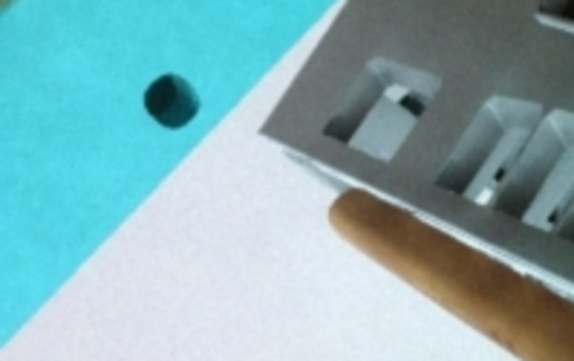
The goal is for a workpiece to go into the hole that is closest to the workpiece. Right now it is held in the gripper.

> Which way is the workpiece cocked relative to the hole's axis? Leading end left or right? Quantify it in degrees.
1° right
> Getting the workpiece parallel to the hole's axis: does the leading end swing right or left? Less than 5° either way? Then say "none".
none
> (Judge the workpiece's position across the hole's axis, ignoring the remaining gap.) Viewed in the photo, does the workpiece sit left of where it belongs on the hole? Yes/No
Yes
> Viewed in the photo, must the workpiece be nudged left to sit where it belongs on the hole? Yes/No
No
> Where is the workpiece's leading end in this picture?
(353, 214)
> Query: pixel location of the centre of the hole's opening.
(172, 101)
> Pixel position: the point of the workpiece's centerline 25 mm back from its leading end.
(422, 256)
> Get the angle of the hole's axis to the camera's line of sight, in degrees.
14
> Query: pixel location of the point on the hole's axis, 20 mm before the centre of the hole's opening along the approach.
(197, 113)
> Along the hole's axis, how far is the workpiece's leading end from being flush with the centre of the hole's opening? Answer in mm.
Hard to tell when looking along the axis: about 115 to 149 mm. A side view would help.
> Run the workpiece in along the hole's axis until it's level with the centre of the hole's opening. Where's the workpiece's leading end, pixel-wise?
(143, 103)
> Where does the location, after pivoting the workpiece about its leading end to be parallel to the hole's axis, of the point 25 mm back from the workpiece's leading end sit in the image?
(424, 252)
